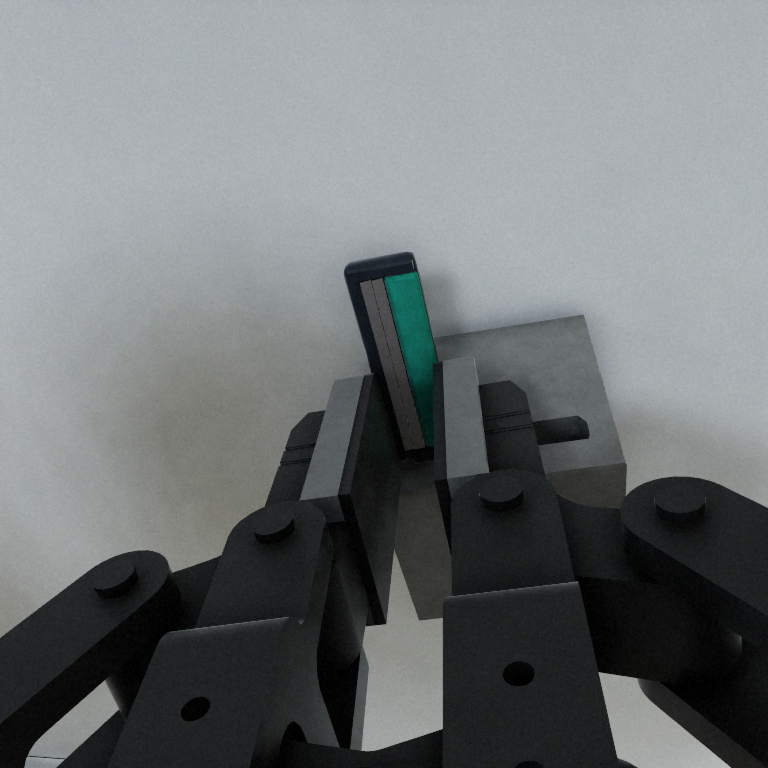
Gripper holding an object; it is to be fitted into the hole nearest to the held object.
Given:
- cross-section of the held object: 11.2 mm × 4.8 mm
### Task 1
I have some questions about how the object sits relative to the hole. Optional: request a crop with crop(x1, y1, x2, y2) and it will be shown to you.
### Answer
crop(290, 280, 580, 570)
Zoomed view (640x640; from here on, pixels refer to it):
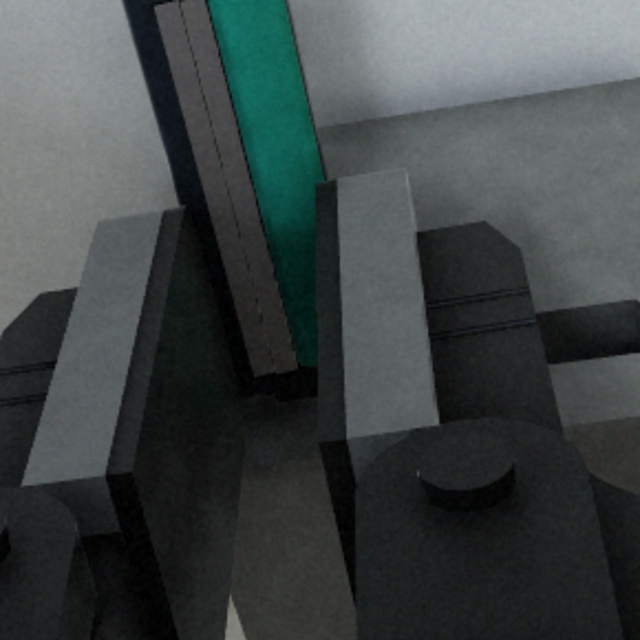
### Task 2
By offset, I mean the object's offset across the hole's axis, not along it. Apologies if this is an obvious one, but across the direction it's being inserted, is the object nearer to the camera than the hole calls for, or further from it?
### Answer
nearer
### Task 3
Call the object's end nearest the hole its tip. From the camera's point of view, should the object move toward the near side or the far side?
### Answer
Toward the far side.
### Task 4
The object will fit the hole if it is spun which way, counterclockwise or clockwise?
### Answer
counterclockwise
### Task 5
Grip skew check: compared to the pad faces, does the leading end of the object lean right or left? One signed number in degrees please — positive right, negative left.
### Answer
0
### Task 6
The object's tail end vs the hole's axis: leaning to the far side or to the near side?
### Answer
Far side
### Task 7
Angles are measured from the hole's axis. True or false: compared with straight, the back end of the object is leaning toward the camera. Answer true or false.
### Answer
false
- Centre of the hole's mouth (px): [321, 369]
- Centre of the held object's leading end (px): [299, 373]
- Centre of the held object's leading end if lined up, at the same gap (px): [313, 337]
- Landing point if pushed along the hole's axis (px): [307, 405]
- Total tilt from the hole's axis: 10°
